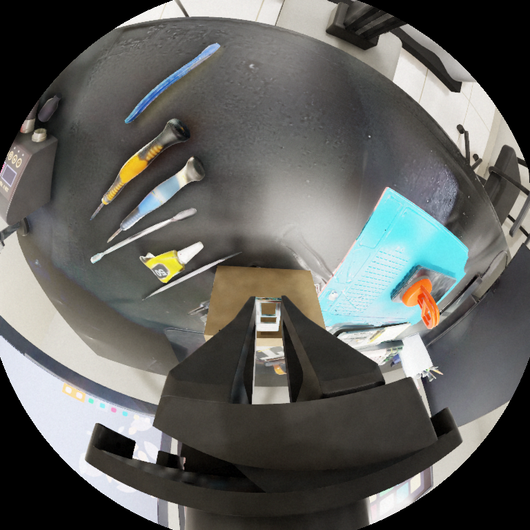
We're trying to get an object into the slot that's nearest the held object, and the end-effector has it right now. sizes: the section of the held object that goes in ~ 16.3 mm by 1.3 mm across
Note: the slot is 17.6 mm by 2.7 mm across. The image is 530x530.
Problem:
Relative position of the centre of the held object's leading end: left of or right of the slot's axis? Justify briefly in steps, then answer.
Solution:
Leading end at [267, 330], slot at [271, 333]
Gap along the axis ≈ 11.8 mm
Pushed straight in, it lands at [265, 337]
Its miss has a component of 4.8 px left
Scale that way ≈ 1.25 px/mm
Offset = 4.8 / 1.25 = 3.8 mm
Answer: left
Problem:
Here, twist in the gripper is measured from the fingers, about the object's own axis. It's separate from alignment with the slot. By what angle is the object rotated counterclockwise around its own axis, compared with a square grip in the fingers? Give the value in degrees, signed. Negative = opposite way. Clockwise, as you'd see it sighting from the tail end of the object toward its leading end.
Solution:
-1
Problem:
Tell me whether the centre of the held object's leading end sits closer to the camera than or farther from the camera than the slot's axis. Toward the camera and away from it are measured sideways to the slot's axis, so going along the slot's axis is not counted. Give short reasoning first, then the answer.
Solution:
Leading end at [267, 330], slot at [271, 333]
Gap along the axis ≈ 11.8 mm
Pushed straight in, it lands at [265, 337]
Its miss has a component of 5.5 px closer to the camera
Scale that way ≈ 1.08 px/mm
Offset = 5.5 / 1.08 = 5.1 mm
Answer: closer
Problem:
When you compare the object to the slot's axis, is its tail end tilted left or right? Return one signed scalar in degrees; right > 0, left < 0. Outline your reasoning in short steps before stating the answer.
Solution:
Leading end at [267, 330]
30 mm back along its center line: [269, 306]
If it were straight, that would be at [272, 307]
The difference has a component of 3.8 px left
At about 1.61 px/mm, that's 3.8 / 1.61 = 2.4 mm
Its tail end leans asin(2.4 / 30) = 5° that way, so its leading end points right
Answer: -5
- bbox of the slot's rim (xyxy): [260, 331, 282, 335]
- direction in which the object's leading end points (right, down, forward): [-0.03, 0.76, 0.65]
